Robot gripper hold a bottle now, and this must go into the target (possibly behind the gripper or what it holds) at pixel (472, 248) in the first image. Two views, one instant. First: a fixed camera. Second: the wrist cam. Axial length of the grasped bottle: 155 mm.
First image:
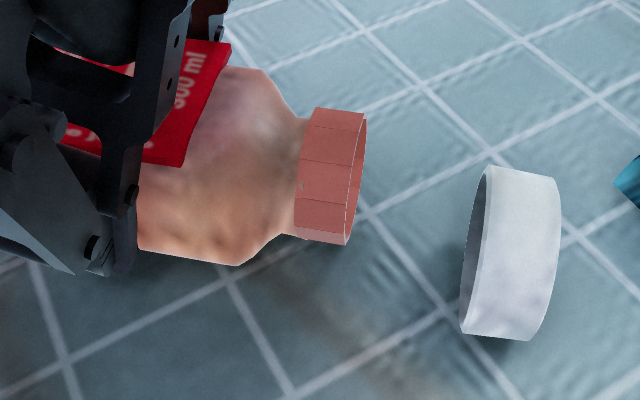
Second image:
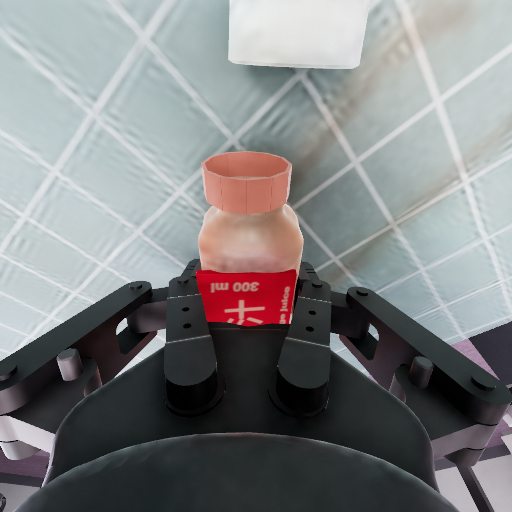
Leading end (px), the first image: [356, 179]
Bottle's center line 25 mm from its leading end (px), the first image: [267, 165]
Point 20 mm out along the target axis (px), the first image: [392, 235]
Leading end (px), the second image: [246, 163]
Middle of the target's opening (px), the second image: [292, 64]
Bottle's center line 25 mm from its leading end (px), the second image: [246, 218]
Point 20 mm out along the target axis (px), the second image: [286, 130]
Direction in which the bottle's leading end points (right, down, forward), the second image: [0.02, -0.79, -0.61]
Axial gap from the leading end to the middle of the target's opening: 3.20 cm
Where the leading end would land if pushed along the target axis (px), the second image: [247, 63]
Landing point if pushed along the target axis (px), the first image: [477, 196]
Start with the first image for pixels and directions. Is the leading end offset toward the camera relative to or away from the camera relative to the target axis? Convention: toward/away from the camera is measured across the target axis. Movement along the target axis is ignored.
Away
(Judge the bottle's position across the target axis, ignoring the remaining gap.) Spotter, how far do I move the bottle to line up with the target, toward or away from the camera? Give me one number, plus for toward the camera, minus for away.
+7.4 mm
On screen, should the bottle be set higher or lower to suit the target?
lower
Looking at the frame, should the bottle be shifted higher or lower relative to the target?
Lower
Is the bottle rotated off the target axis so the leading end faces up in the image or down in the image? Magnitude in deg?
0°
